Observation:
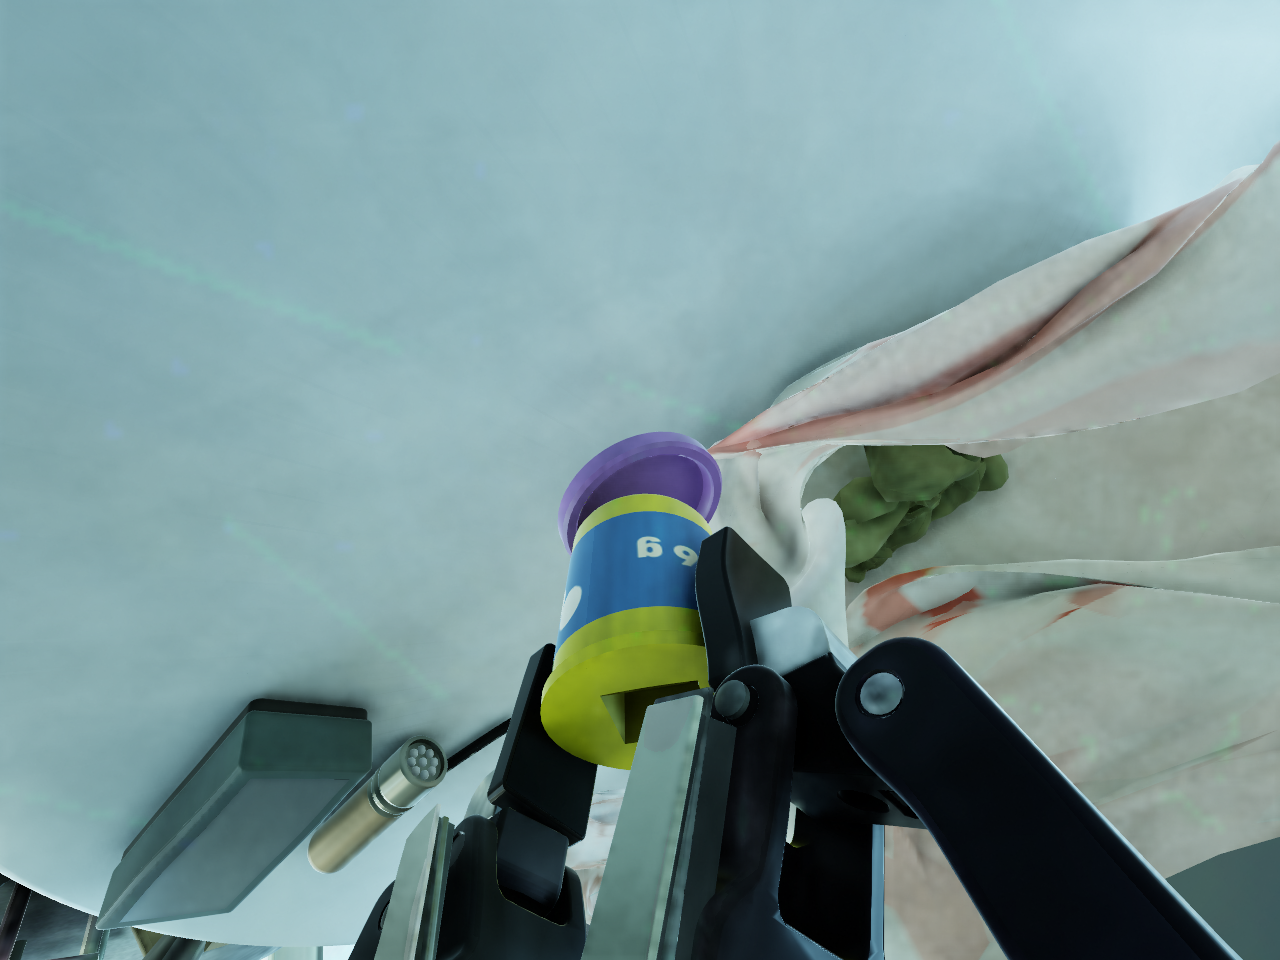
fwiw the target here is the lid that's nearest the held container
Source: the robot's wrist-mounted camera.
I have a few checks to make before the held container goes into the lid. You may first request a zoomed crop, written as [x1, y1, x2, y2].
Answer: [450, 360, 870, 780]
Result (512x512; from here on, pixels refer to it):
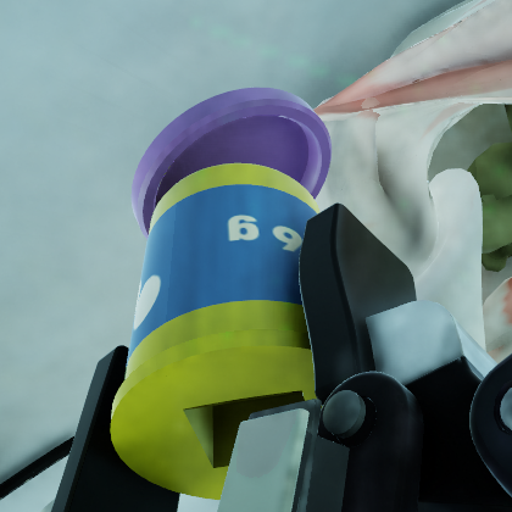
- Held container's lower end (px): [235, 227]
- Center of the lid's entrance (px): [240, 189]
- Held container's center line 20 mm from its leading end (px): [239, 300]
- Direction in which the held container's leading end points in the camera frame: [-0.03, -0.61, 0.79]
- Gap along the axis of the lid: 0.0132 m
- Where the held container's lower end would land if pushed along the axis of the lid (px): [214, 188]
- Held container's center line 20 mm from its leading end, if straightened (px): [274, 298]
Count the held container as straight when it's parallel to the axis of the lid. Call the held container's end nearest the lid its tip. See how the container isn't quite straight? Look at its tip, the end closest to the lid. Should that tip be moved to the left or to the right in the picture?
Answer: Left
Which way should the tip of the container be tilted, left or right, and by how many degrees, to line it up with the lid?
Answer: Left, 18 degrees
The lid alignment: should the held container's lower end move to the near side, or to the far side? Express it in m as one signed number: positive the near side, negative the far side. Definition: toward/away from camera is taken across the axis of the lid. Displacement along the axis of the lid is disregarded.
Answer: -0.0054
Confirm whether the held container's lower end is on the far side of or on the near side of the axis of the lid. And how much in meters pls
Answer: 0.0054 m to the near side
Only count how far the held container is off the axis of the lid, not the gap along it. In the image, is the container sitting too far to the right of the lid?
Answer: No
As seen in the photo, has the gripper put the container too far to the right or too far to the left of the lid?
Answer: It has put it too far to the left.
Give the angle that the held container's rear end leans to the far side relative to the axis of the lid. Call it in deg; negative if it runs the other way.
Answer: -11
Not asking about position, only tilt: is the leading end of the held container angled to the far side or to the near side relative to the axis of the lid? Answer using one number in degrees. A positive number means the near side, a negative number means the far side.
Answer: -11
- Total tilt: 21°
